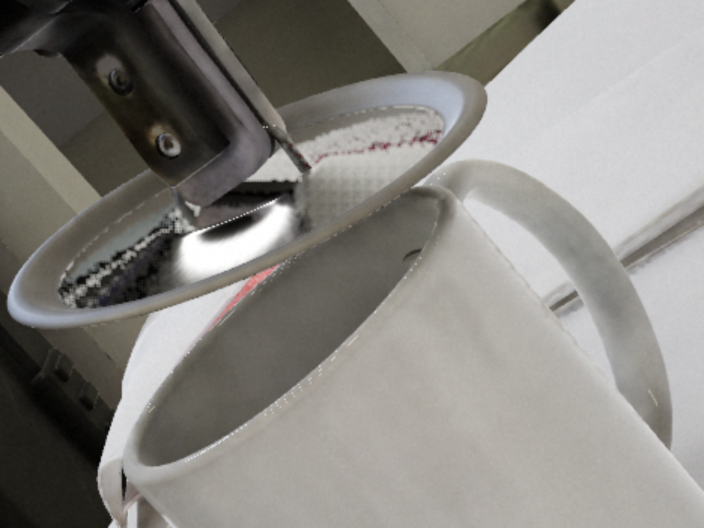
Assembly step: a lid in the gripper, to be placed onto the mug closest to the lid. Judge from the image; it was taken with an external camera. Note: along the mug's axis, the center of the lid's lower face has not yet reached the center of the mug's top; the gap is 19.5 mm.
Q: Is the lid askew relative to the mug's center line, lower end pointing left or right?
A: Left
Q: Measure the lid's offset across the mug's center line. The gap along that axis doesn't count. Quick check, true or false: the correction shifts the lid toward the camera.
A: True
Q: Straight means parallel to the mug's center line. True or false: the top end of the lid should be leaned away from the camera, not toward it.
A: True
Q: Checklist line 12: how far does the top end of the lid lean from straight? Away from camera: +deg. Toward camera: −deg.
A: -5°
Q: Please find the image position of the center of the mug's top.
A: [281, 324]
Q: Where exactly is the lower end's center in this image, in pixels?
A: [250, 205]
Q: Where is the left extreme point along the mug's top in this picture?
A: [117, 468]
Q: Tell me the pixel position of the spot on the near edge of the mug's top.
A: [318, 371]
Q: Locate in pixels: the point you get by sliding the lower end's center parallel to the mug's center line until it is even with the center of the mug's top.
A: [315, 280]
